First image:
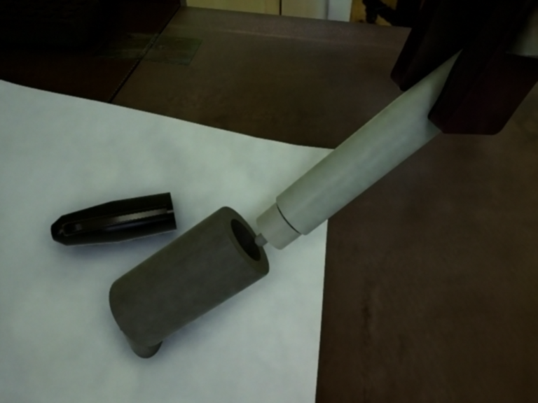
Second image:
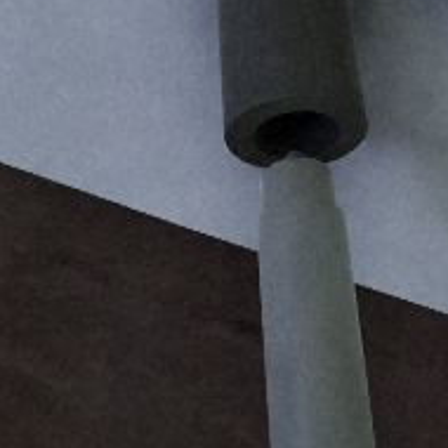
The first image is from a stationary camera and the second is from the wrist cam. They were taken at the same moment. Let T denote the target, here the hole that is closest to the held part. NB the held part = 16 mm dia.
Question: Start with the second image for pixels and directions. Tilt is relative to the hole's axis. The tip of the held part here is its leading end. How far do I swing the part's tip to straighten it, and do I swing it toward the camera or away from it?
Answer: 8°, toward the camera
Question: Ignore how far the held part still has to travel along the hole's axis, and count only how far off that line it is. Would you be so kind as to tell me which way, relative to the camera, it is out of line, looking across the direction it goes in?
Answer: Away from the camera
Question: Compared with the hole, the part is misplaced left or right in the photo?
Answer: Left
